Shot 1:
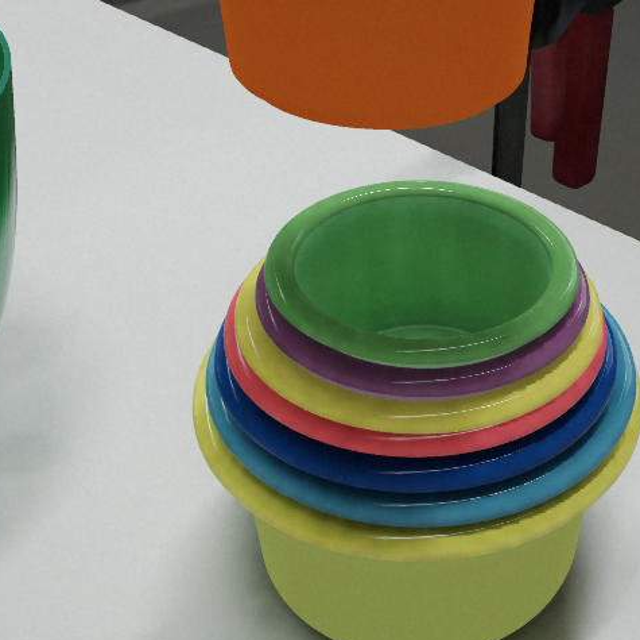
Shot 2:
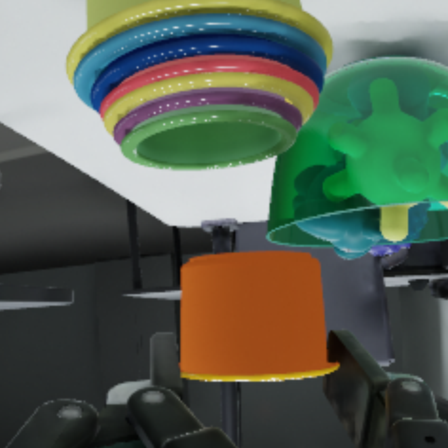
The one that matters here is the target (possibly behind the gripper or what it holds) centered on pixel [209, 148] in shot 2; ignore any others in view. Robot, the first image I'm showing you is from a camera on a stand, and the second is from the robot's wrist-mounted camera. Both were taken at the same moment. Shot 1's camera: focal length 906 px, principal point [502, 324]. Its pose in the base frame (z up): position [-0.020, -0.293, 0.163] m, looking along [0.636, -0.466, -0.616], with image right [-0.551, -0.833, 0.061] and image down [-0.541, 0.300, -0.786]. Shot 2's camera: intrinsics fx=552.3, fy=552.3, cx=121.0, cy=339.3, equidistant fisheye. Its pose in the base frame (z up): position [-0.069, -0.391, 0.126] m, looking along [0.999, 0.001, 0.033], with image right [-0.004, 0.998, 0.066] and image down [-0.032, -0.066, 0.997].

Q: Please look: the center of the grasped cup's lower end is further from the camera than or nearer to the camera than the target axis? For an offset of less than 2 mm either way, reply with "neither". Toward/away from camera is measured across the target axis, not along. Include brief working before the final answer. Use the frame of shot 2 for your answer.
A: Shot 2: leading end at [250, 257], target at [209, 148]
Shot 1: leading end at [380, 77], target at [424, 253]
Let g be the gap along the axis, d the offset away from shot 2's camera, and s the offset to the right in shot 2
s ≈ 9.2 mm
In shot 2 it looks 33.3 mm out along the axis: 0.95 g + 0.3 d - 0.01 s = 33.3
In shot 1 it looks -6.5 mm across the axis (right is positive): -0.67 d - 0.74 s = -6.5
Solving: g = 35.3 mm, d = -0.5 mm
So: neither
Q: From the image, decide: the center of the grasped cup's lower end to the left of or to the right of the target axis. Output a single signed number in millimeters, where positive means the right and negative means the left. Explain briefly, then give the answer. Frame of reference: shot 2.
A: Leading end at [250, 257], target at [209, 148]
Gap along the axis ≈ 35.1 mm
Pushed straight in, it lands at [239, 145]
Its miss has a component of 29.8 px to the right
Scale that way ≈ 3.22 px/mm
Offset = 29.8 / 3.22 = 9.3 mm
So: 9.3
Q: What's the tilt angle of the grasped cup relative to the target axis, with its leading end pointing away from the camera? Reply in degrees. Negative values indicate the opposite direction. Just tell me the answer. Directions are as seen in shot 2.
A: -1
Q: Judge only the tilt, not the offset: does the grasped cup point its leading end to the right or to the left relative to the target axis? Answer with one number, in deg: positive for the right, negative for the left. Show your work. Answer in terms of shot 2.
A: Leading end at [250, 257]
30 mm back along its center line: [253, 357]
If it were straight, that would be at [256, 357]
The difference has a component of 2.7 px to the left
At about 3.3 px/mm, that's 2.7 / 3.3 = 0.8 mm
Its back end leans asin(0.8 / 30) = 2° that way, so its leading end points to the right
So: 2
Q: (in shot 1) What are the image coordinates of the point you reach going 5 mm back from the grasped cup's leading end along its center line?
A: [380, 43]
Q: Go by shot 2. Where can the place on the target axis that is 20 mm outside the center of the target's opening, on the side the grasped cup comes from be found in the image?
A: [215, 210]
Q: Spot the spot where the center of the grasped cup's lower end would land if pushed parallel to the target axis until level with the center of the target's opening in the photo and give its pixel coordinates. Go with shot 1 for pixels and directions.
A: [385, 274]
